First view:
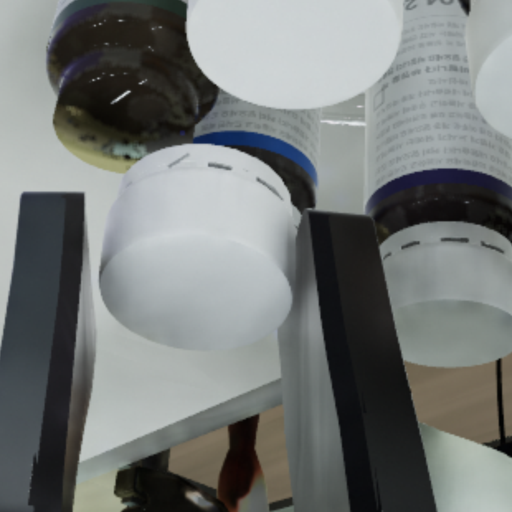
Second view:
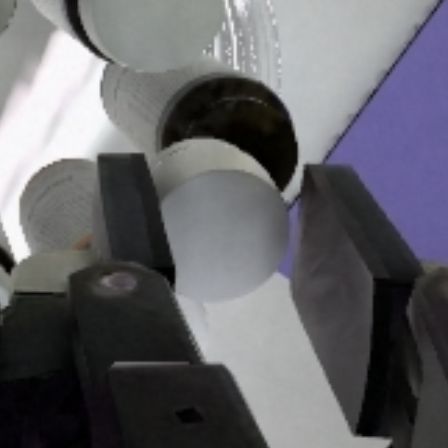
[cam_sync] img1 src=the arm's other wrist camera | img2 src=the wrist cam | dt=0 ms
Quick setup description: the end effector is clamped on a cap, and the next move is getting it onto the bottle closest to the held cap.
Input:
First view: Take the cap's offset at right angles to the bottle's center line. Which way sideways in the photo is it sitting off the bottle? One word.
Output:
right
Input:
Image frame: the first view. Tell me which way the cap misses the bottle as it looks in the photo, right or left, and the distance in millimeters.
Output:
Right, 11.2 millimeters
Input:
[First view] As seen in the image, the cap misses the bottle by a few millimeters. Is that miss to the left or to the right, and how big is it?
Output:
To the right, 11.2 mm
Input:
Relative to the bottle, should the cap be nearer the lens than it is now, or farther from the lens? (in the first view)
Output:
Farther
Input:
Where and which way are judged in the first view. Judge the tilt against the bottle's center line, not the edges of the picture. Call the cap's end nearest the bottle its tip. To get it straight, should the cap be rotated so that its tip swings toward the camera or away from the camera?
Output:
Toward the camera
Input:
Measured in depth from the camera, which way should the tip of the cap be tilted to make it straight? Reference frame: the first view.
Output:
Toward the camera
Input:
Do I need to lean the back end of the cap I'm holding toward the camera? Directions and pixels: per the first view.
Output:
No.
